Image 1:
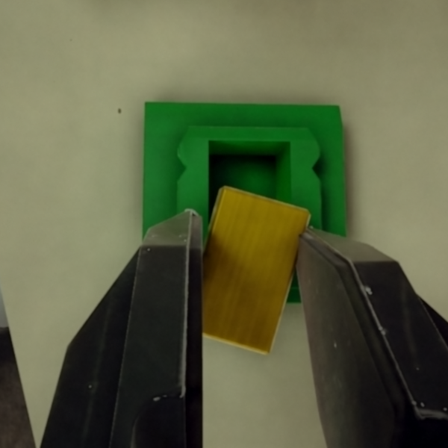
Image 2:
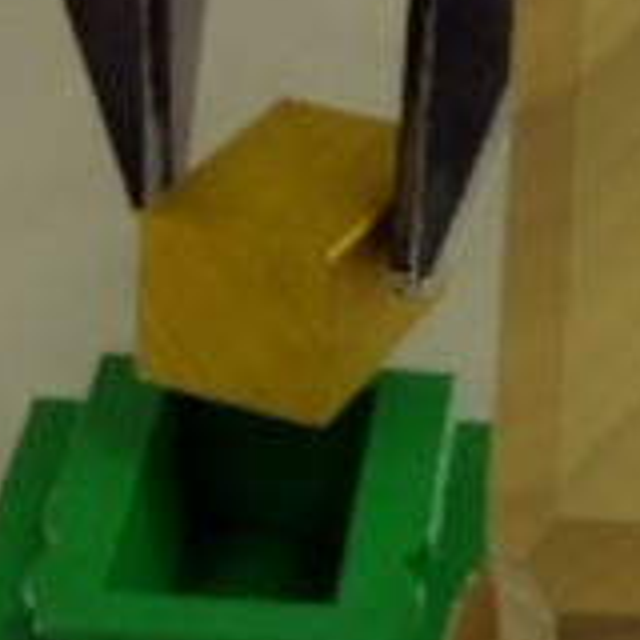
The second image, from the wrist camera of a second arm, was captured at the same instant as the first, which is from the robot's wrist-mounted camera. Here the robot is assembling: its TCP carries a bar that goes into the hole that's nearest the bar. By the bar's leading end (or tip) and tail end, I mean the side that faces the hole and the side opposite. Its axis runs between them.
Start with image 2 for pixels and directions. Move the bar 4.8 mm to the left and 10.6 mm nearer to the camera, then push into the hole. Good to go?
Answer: Not yet. Tilt the bar's tail end 5.4 deg to the left and 6.7 deg nearer to the camera, pivoting on its leading end. Twist it 15.8 deg anticlockwise, as seen from its tail end. Then make that move, and slide it straight in.

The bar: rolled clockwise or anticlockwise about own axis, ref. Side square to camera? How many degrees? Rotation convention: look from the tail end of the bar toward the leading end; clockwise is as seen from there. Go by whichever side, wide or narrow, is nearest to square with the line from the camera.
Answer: 23.0 deg clockwise

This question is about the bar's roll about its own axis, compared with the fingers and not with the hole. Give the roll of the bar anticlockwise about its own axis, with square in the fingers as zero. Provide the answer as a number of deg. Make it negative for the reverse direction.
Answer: -15.5

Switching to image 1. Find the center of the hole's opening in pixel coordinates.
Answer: (250, 205)

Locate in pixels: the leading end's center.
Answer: (241, 260)

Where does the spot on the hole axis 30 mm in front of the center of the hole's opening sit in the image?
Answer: (277, 187)

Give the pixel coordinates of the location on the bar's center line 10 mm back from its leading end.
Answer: (244, 267)

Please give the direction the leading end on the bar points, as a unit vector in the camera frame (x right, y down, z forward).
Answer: [0.02, 0.01, 1.00]

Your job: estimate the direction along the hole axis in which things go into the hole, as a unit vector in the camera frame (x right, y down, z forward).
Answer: [-0.05, 0.14, 0.99]

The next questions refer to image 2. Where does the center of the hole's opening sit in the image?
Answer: (247, 485)

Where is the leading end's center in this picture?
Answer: (297, 338)

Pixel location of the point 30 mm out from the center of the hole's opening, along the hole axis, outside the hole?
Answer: (216, 138)

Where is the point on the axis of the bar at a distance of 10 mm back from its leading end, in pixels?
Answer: (301, 220)

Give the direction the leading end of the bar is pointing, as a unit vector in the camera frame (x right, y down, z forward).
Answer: [-0.10, 0.78, 0.62]

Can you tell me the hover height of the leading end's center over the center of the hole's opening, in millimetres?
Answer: 6.1

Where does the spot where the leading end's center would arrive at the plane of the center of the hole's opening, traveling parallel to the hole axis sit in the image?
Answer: (301, 401)

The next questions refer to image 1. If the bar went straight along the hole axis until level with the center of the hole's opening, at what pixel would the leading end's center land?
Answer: (237, 260)

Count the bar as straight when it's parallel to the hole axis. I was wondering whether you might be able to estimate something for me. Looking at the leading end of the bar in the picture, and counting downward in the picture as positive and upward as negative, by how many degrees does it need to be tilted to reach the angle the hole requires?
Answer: +7.6°
